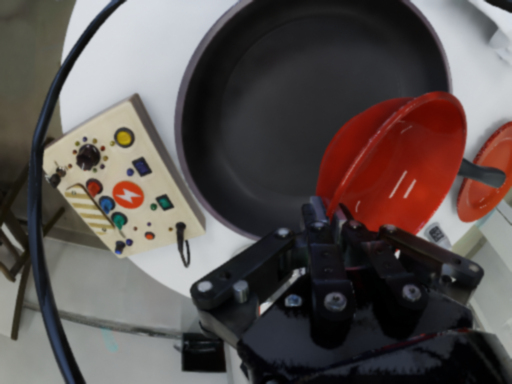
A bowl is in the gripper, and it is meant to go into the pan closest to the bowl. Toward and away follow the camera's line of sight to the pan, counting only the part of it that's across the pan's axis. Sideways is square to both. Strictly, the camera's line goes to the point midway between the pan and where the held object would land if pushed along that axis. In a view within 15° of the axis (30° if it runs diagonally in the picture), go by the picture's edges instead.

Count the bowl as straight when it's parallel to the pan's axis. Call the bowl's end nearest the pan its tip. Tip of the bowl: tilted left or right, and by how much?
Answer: Left by 9°
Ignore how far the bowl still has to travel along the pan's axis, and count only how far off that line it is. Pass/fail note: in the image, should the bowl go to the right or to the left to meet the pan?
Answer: To the left
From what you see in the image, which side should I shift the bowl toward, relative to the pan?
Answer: The left
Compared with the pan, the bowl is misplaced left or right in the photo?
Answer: Right
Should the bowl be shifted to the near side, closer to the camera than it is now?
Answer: Yes
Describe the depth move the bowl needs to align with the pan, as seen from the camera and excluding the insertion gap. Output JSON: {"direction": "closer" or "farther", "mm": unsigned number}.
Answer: {"direction": "closer", "mm": 3.9}
